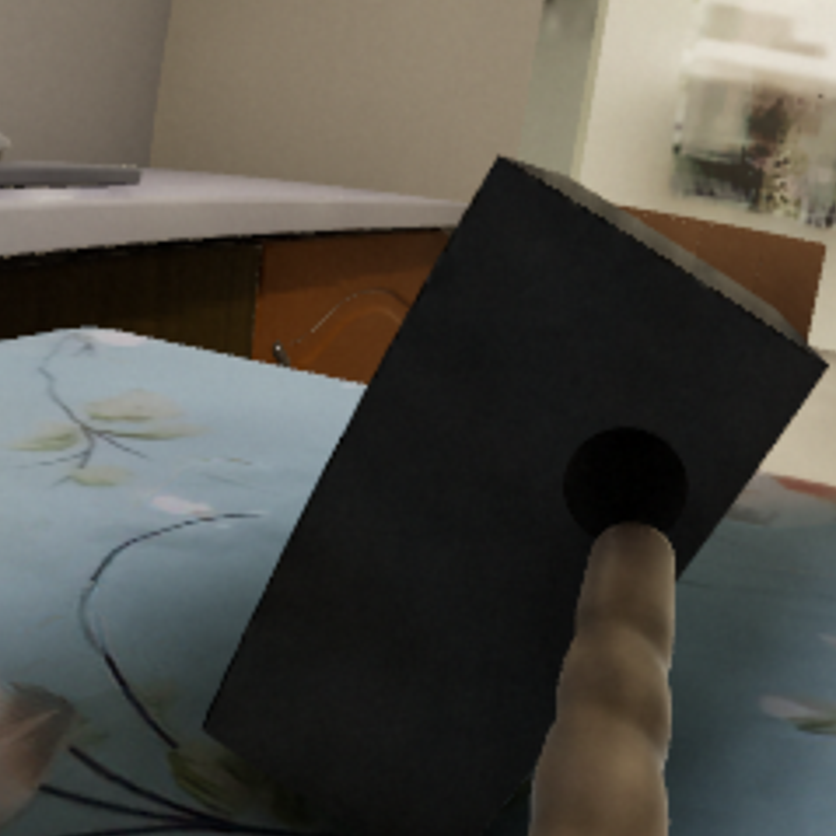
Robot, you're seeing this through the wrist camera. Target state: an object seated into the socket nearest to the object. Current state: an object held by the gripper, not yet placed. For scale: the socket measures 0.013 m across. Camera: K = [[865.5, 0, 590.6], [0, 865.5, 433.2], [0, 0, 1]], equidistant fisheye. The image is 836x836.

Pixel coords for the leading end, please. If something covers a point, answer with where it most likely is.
(632, 558)
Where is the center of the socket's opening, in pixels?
(625, 488)
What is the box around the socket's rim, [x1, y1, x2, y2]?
[563, 427, 688, 546]
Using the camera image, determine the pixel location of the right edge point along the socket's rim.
(687, 498)
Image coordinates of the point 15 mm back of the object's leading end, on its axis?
(622, 635)
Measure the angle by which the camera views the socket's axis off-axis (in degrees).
19
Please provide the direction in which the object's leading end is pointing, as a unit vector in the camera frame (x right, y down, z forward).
[0.10, -0.26, 0.96]
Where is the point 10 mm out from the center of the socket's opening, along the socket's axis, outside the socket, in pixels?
(618, 521)
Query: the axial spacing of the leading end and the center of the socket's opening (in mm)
11.8
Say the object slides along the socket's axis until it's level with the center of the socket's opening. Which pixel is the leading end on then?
(639, 514)
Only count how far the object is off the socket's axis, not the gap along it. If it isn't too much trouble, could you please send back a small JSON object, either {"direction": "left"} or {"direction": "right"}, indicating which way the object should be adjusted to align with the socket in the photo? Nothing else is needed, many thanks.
{"direction": "left"}
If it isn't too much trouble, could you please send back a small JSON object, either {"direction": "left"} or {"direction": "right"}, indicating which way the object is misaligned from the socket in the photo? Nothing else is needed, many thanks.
{"direction": "right"}
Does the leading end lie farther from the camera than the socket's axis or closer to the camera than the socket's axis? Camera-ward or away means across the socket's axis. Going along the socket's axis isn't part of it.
Farther
